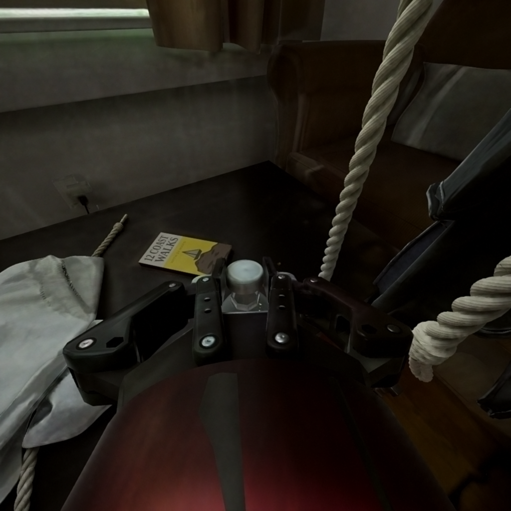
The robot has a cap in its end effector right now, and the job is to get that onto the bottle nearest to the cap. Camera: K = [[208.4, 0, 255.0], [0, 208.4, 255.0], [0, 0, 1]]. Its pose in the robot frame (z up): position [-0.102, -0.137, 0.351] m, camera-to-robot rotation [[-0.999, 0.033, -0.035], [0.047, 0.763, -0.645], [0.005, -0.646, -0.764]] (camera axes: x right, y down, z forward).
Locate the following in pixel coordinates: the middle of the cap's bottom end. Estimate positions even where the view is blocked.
(244, 281)
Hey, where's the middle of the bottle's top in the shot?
(245, 293)
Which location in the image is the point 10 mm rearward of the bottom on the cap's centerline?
(244, 271)
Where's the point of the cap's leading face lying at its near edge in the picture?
(245, 294)
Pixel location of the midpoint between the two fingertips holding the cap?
(244, 268)
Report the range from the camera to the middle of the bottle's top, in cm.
17.7 cm
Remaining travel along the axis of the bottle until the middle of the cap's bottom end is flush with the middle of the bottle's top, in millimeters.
13 mm
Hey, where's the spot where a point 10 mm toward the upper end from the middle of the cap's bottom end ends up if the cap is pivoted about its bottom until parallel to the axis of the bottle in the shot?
(244, 274)
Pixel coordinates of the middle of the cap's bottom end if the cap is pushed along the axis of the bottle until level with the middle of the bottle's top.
(245, 290)
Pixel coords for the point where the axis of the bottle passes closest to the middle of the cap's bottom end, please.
(244, 285)
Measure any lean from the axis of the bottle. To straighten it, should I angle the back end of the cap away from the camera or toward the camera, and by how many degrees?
Toward the camera, 16 degrees
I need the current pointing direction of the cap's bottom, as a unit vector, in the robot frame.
[0.00, 0.27, -0.96]
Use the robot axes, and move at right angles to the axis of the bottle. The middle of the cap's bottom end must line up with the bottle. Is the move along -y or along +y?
+y
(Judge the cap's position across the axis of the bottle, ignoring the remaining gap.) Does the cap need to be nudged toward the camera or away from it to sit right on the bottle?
Toward it
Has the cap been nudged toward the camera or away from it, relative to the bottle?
Away from it
